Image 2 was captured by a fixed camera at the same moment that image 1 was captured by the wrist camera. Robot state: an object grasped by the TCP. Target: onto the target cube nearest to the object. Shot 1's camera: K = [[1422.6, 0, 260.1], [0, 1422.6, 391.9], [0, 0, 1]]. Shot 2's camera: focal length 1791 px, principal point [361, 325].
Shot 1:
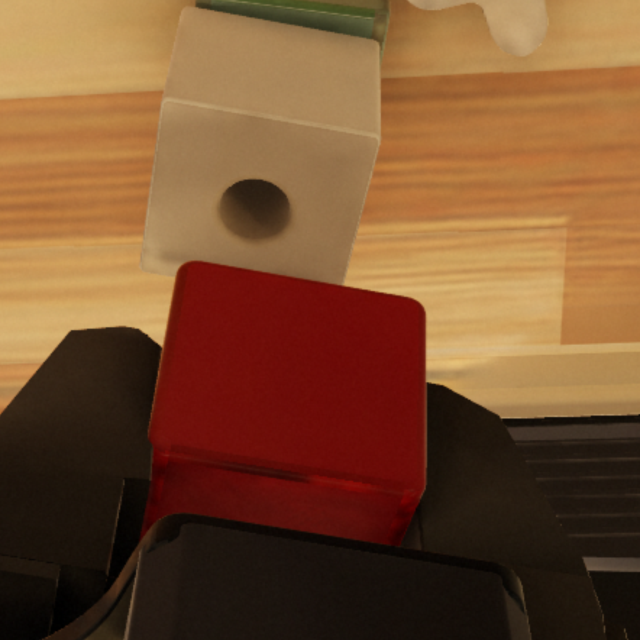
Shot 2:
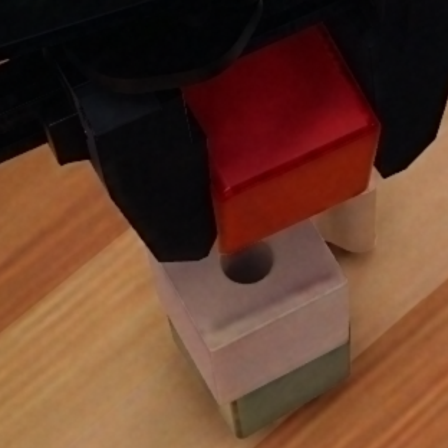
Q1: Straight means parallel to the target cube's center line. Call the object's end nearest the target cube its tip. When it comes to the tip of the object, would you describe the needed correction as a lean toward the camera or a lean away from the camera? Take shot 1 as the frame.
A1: Away
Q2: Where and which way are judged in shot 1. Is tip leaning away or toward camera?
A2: toward
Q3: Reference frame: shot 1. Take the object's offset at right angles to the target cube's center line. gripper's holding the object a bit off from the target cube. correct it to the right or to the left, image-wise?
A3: to the left
